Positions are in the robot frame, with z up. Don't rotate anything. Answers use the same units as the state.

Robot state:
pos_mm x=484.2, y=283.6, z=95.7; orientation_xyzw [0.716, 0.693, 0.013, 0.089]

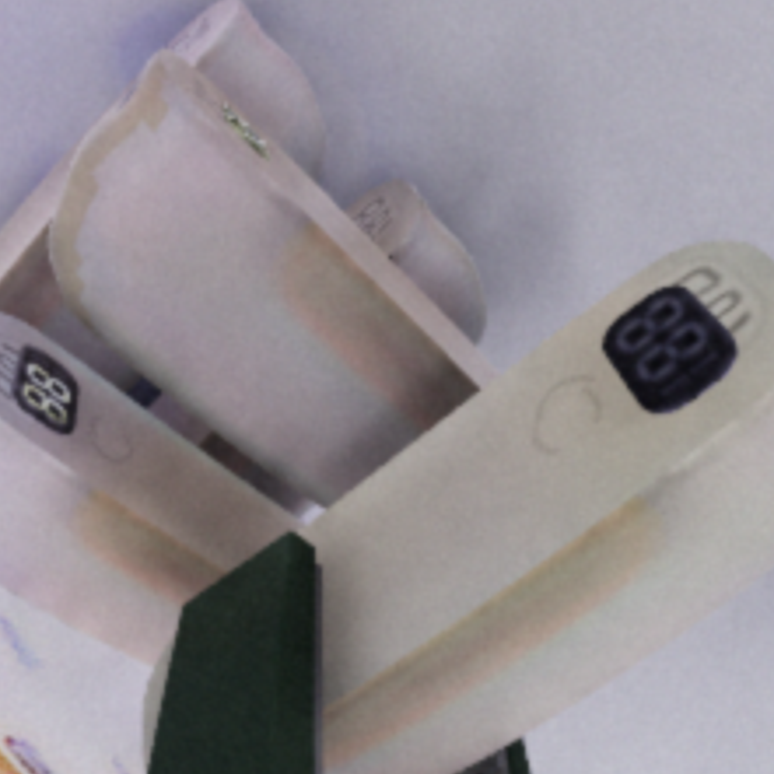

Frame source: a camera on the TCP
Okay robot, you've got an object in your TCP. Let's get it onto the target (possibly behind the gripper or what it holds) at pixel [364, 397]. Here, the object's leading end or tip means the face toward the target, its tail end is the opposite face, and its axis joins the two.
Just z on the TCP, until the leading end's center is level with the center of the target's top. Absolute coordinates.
x=484.2, y=283.6, z=78.7
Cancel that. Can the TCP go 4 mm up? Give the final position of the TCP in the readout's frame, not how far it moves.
x=484.2, y=283.6, z=99.7
